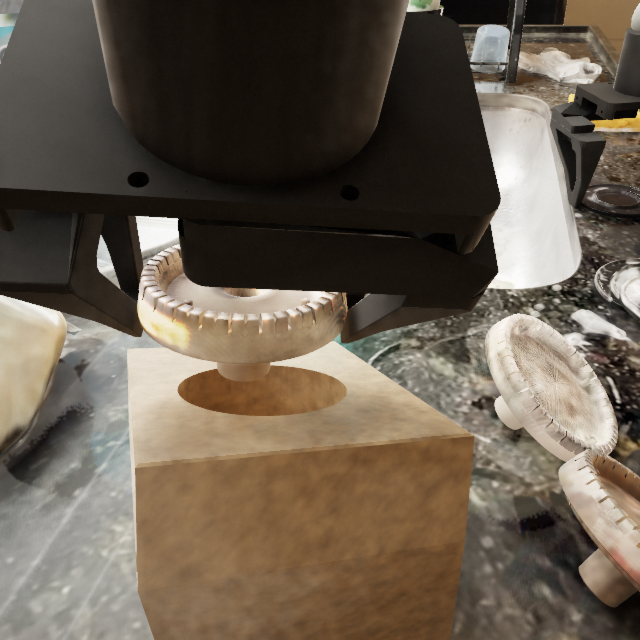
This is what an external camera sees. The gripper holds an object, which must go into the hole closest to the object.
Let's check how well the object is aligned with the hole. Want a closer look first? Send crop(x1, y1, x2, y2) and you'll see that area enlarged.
crop(50, 250, 390, 590)
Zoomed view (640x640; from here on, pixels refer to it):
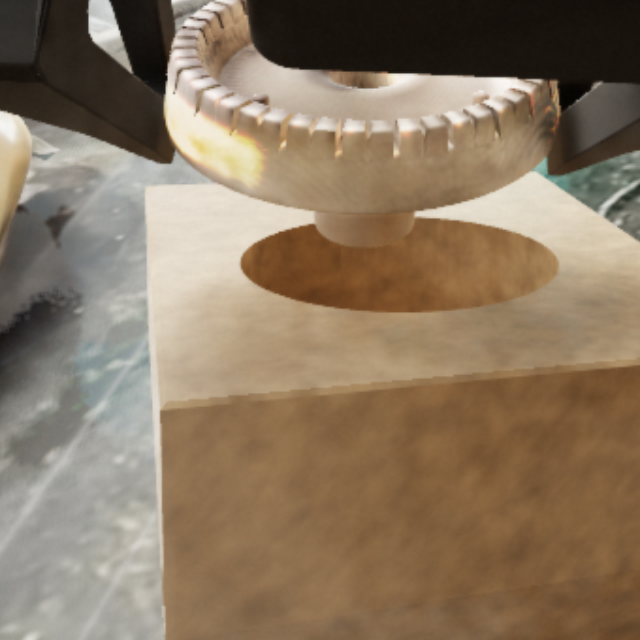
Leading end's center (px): (364, 221)
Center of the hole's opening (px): (401, 258)
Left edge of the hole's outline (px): (241, 257)
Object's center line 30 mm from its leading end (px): (366, 80)
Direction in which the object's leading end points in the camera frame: [-0.07, 0.88, 0.48]
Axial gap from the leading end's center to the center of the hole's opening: 7.2 mm
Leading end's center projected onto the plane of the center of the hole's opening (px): (364, 257)
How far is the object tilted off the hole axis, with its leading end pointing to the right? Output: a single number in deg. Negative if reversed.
0
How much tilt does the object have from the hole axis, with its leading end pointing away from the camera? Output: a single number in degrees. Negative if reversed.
18
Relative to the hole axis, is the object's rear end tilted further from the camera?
No
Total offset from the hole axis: 7.2 mm
